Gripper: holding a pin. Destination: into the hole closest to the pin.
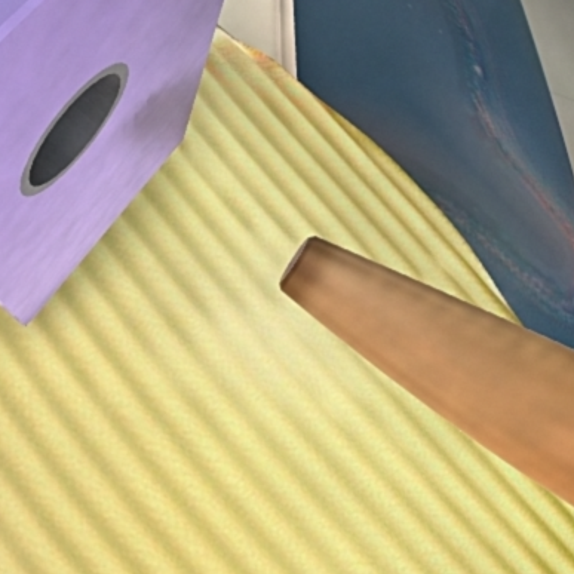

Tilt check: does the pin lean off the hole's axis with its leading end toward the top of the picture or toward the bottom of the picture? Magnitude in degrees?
Down, 4 degrees
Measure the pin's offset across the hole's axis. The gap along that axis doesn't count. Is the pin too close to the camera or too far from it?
Too far
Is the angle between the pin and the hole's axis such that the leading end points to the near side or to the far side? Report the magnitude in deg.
Near side, 1 degree
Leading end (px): [293, 260]
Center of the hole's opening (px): [75, 130]
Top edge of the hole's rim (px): [119, 75]
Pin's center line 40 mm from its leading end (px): [543, 408]
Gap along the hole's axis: 30 mm
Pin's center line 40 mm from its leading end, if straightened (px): [533, 428]
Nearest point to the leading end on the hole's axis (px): [279, 286]
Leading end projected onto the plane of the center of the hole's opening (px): [103, 115]
